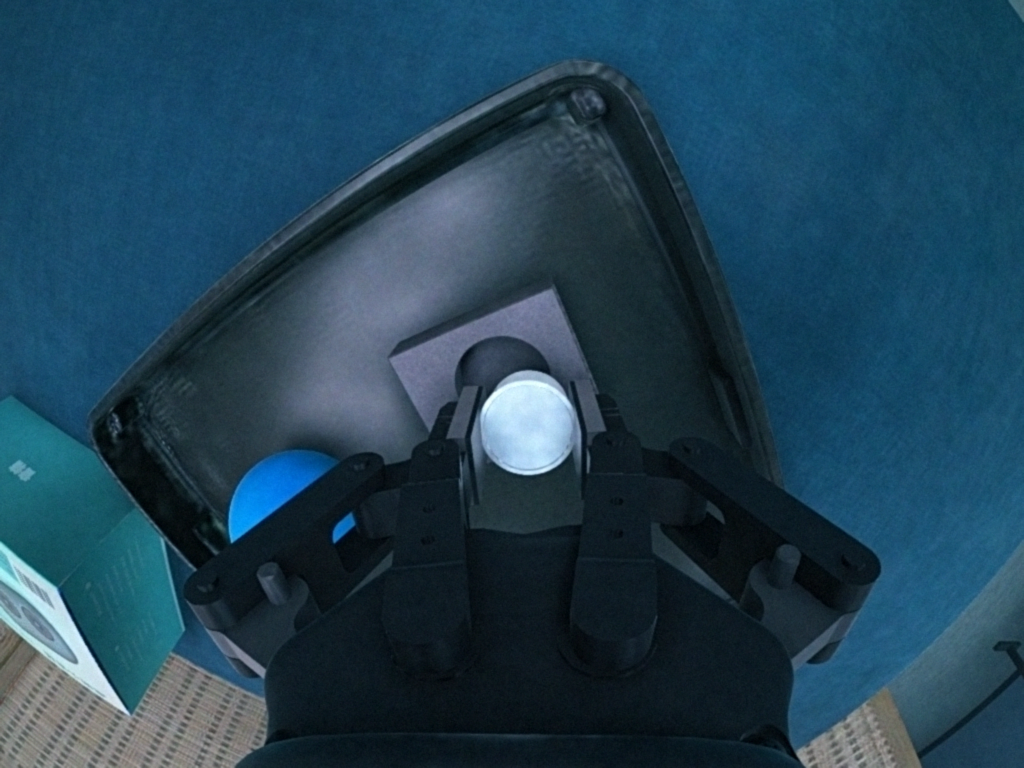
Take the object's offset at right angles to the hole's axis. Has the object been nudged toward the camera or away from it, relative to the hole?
Away from it
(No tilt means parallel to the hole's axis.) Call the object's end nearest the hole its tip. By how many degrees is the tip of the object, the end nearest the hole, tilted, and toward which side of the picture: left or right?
2° to the right
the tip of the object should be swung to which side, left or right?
left
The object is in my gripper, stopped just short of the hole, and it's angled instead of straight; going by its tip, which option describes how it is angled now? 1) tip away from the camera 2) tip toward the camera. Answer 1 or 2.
1
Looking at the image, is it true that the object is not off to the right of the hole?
No
